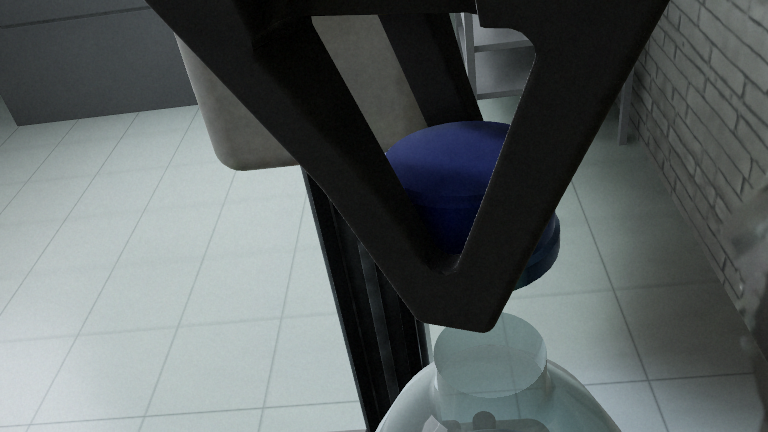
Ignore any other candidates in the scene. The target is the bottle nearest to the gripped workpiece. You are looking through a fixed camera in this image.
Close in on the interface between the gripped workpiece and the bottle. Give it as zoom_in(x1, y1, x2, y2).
zoom_in(340, 72, 700, 432)
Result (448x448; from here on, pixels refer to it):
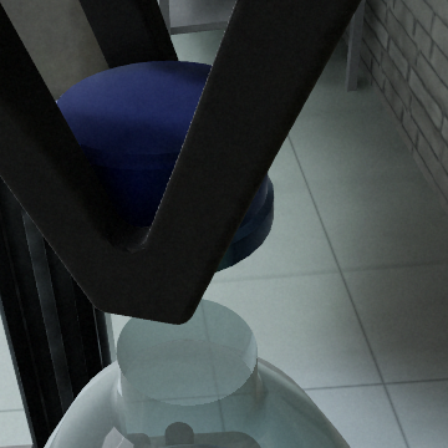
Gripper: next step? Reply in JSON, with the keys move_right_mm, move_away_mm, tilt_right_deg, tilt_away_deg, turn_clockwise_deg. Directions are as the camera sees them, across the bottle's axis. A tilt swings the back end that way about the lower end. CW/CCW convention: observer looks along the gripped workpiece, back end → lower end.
{"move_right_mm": 2.7, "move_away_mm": -0.2, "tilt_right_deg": -1, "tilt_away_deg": -5, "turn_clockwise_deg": 0}
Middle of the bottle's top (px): (185, 347)
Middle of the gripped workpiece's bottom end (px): (161, 212)
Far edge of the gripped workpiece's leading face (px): (158, 157)
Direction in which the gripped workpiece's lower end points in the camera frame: [0.12, 0.84, 0.52]
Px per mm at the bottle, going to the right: 5.4
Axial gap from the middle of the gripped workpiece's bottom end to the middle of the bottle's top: 32.8 mm
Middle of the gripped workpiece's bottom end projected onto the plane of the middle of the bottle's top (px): (171, 347)
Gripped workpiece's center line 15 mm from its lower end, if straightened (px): (155, 136)
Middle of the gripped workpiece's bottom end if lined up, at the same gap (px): (177, 212)
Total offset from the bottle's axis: 2.7 mm
